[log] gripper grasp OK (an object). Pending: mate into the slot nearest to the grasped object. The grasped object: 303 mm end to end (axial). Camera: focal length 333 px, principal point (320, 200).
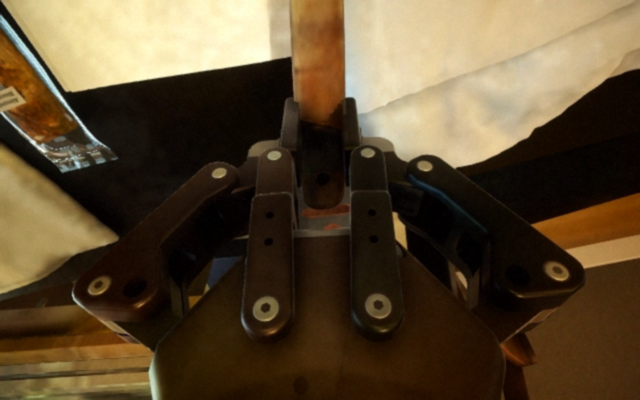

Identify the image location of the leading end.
(323, 205)
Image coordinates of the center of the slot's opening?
(328, 210)
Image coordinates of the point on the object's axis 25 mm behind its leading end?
(322, 168)
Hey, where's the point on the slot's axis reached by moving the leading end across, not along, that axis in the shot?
(328, 208)
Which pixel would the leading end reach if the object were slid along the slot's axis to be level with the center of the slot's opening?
(323, 207)
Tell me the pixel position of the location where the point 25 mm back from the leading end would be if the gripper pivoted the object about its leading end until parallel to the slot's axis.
(322, 168)
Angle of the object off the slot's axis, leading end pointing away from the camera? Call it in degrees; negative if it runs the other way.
-1
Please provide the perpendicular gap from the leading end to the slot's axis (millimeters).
3.4
